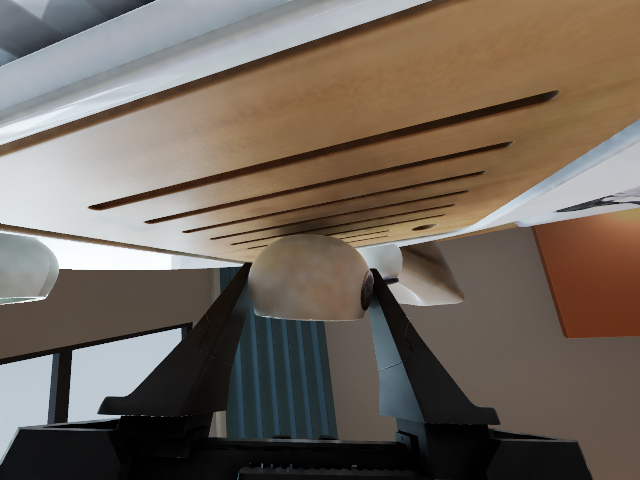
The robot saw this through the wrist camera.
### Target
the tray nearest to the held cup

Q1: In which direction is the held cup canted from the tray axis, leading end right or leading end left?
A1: Right

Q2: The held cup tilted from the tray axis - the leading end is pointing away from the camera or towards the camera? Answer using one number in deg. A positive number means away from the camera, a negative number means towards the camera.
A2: 1

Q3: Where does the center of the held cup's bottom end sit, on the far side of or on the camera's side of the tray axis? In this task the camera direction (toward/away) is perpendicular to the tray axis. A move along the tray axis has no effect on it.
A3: Far side

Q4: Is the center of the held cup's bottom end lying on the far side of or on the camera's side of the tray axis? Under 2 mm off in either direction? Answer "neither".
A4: Far side
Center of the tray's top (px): (328, 223)
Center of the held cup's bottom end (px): (312, 242)
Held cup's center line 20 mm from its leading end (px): (310, 277)
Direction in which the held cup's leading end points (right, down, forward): [0.04, -0.98, 0.22]
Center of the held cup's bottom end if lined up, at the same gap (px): (329, 234)
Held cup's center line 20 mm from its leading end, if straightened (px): (316, 277)
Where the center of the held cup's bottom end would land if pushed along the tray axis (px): (311, 231)
